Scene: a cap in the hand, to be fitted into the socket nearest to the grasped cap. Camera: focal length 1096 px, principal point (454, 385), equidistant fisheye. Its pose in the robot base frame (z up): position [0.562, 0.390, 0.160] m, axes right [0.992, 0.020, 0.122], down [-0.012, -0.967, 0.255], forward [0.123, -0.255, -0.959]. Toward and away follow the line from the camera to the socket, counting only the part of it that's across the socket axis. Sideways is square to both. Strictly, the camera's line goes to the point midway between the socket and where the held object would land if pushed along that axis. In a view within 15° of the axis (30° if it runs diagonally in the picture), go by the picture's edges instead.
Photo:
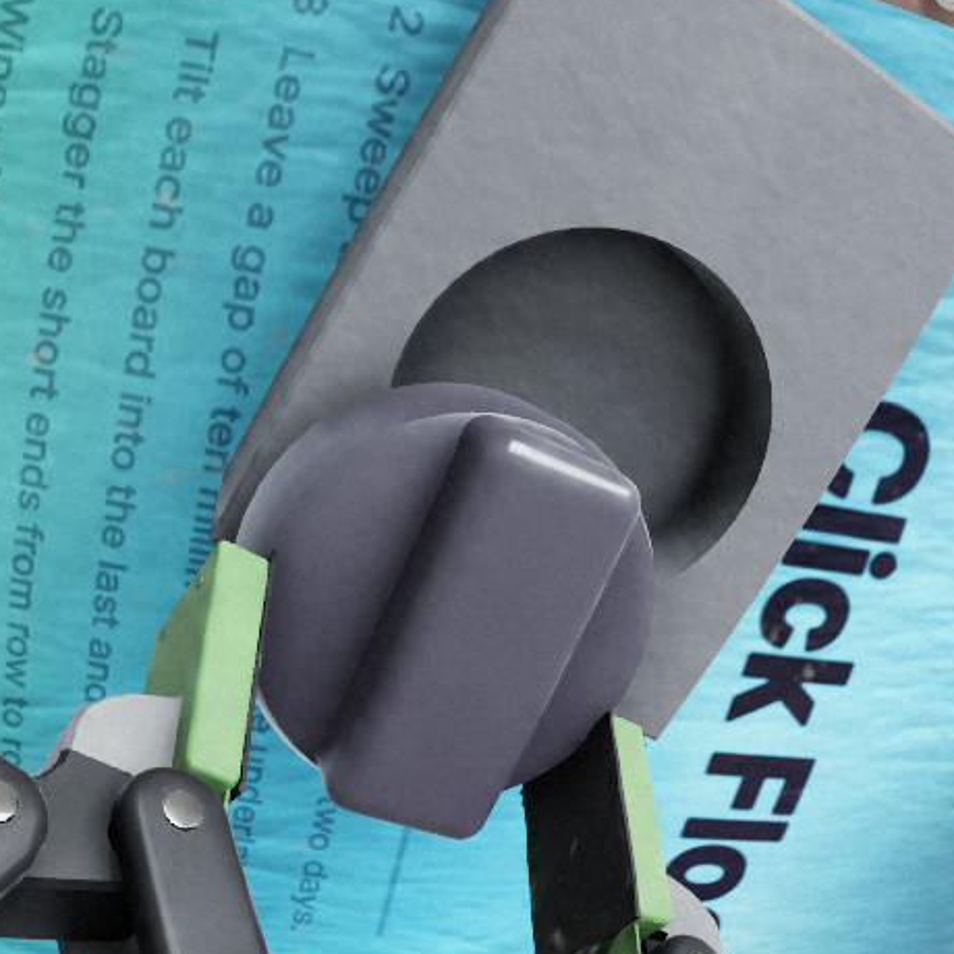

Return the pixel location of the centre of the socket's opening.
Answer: (586, 428)
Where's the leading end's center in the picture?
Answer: (432, 582)
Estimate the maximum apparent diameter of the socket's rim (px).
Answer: 399
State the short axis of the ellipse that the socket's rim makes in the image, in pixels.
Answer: 369
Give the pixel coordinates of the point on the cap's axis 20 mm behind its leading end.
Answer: (469, 630)
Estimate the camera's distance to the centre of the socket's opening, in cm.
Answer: 17.1 cm
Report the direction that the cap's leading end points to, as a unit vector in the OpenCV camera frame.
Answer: [-0.26, -0.16, 0.95]
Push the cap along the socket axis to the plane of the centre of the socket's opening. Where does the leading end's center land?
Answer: (428, 562)
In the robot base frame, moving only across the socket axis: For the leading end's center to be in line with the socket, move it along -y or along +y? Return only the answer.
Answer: +y
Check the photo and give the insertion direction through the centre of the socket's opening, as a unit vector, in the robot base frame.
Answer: [0.00, 0.00, -1.00]
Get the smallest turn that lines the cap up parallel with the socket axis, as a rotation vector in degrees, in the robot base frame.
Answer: [5, -8, 0]
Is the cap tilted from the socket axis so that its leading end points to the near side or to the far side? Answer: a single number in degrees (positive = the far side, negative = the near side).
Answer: 1
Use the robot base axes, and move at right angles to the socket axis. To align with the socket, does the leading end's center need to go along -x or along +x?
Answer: +x
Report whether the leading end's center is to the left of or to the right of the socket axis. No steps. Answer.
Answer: left
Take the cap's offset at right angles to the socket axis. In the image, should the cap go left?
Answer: No
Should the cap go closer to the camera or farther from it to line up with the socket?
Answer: Closer
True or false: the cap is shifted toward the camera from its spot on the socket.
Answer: False
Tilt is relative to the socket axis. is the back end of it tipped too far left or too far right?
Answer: right
